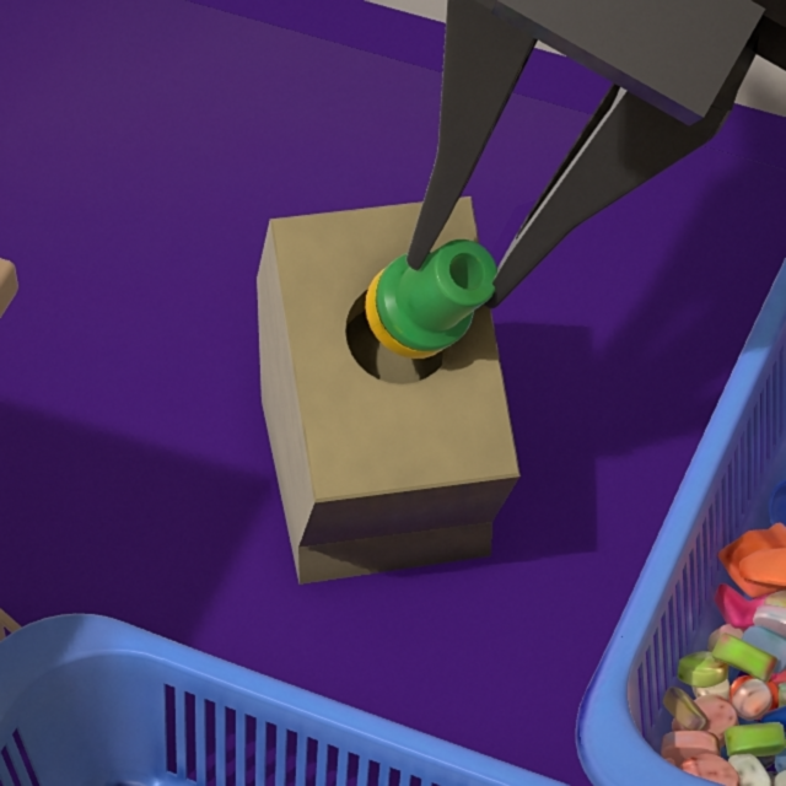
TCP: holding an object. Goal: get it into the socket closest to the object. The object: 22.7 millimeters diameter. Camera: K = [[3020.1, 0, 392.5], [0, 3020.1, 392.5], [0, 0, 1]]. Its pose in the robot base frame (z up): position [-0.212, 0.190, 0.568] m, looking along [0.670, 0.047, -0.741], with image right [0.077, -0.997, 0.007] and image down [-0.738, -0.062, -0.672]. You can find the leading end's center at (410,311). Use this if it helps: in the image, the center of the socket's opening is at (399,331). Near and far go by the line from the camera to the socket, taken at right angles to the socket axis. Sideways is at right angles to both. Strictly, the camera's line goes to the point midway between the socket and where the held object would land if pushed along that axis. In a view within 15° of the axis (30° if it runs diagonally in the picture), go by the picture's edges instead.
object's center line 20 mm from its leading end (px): (446,286)
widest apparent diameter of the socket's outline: 108 px
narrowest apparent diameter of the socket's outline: 102 px
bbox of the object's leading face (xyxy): [364, 264, 455, 358]
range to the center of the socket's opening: 68.6 cm
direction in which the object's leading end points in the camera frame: [-0.39, 0.25, 0.89]
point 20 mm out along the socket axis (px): (409,305)
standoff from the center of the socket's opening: 5 mm
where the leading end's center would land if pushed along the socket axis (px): (408,317)

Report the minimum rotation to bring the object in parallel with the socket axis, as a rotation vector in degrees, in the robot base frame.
[-15, -1, -7]

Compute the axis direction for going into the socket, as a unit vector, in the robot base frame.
[0.43, 0.14, -0.89]

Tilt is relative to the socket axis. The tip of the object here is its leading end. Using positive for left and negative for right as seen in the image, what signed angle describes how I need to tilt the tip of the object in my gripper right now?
-15°

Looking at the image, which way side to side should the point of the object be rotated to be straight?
Right

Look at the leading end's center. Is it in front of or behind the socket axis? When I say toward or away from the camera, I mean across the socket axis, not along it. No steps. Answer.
behind

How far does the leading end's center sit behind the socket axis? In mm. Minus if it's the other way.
4

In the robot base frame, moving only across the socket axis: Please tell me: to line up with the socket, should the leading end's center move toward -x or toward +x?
-x
